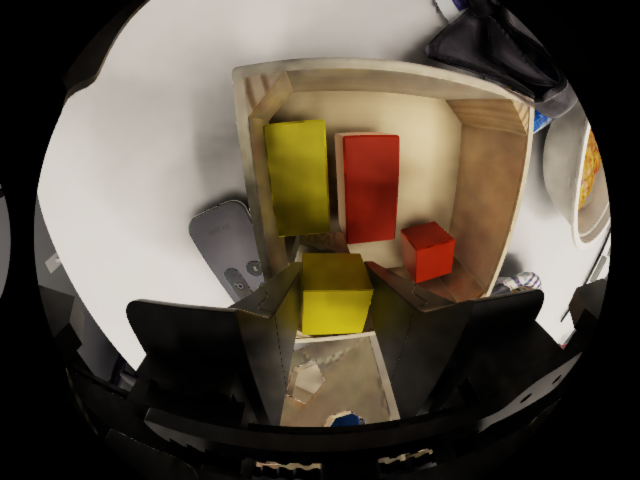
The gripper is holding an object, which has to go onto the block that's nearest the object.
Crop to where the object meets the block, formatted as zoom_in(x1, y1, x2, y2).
zoom_in(260, 200, 410, 350)
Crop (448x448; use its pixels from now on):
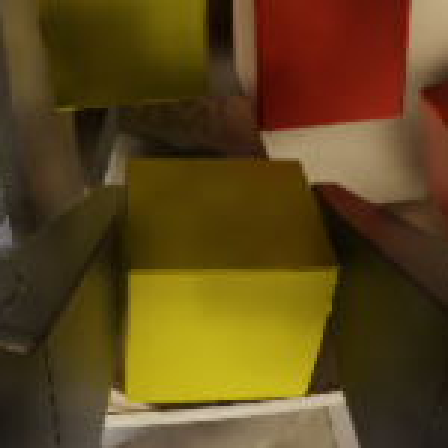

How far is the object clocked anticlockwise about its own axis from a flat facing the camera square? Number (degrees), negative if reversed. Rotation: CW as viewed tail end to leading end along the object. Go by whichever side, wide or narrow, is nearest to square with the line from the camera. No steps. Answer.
-13

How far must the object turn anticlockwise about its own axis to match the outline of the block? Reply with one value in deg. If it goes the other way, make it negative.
-13

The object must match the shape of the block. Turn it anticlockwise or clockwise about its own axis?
Clockwise

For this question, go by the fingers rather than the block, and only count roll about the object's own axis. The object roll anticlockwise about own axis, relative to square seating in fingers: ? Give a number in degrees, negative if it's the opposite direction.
-3

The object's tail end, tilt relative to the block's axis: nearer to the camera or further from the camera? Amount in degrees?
Further, 2°

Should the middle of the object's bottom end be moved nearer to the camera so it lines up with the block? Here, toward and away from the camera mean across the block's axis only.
No

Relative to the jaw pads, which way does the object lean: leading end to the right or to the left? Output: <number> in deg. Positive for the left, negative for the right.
3
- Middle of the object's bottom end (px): [206, 226]
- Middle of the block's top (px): [175, 211]
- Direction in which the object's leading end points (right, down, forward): [-0.08, -0.50, 0.86]
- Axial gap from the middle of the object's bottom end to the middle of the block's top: 11.0 mm
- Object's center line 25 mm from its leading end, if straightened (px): [224, 329]
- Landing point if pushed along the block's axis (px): [200, 191]
